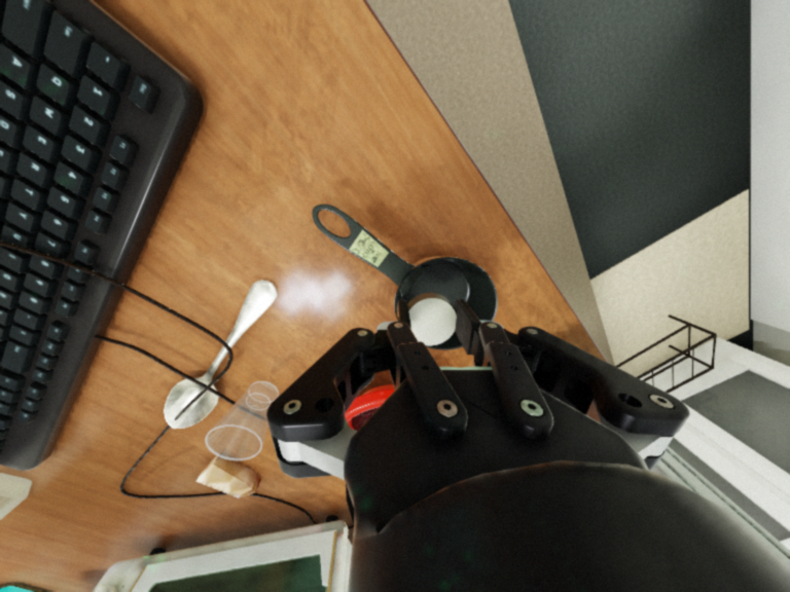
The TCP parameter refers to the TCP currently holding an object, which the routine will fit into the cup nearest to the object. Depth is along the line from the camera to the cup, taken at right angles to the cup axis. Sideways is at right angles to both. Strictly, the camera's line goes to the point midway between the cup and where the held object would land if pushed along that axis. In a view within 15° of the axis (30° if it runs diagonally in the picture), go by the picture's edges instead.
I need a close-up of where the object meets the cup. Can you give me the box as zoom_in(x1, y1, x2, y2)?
zoom_in(360, 180, 610, 430)
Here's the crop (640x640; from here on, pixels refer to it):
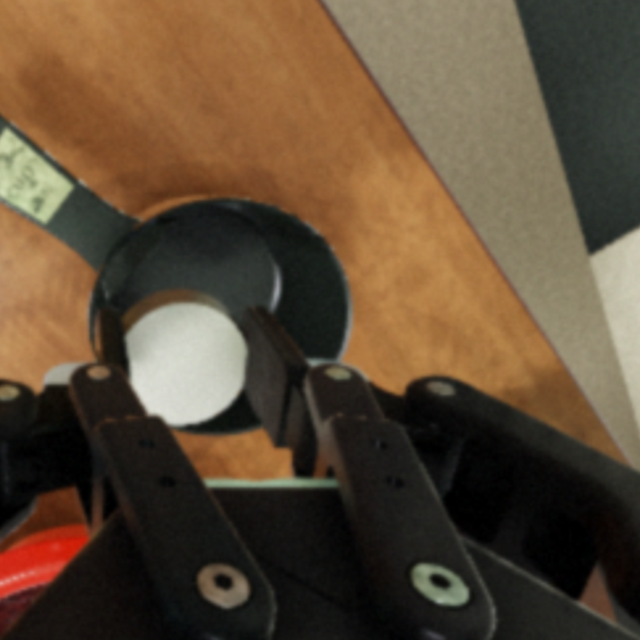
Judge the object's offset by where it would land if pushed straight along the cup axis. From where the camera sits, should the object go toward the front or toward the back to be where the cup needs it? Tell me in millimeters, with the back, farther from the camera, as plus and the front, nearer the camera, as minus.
+11.0 mm
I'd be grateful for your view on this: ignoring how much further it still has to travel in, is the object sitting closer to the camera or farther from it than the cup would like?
closer
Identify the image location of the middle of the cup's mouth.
(223, 327)
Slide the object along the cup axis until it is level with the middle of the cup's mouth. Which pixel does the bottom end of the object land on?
(164, 324)
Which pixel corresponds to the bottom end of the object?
(176, 351)
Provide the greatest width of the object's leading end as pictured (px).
131
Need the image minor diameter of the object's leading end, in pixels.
120
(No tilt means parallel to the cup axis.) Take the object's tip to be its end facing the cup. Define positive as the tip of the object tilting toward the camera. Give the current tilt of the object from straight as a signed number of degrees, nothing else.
-7
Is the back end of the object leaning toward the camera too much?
Yes
